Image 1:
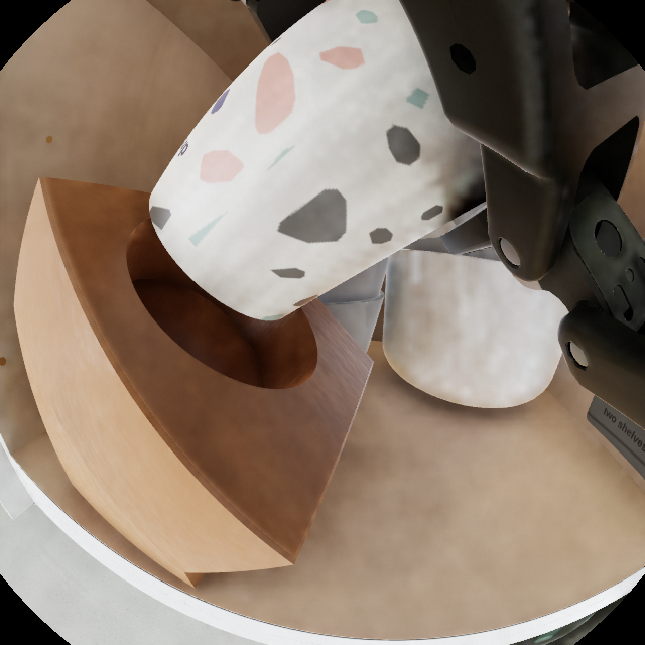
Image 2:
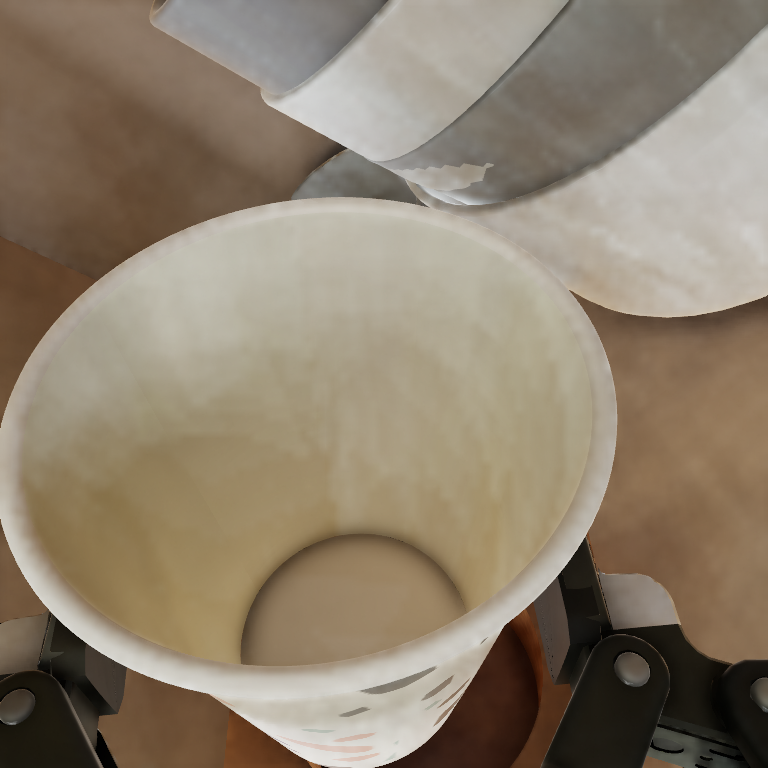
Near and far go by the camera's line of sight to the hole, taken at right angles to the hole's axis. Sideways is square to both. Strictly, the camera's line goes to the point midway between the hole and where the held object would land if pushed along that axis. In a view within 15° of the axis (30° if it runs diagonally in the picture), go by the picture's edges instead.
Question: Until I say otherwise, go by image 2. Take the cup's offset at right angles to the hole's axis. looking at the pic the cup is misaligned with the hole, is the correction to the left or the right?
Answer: to the right
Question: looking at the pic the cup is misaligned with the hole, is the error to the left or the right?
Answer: to the left
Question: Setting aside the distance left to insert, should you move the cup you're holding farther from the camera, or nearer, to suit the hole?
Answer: Nearer
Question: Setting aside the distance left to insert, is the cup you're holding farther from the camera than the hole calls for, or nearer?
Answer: Farther
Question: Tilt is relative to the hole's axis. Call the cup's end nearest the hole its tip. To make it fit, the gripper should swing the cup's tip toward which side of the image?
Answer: Right
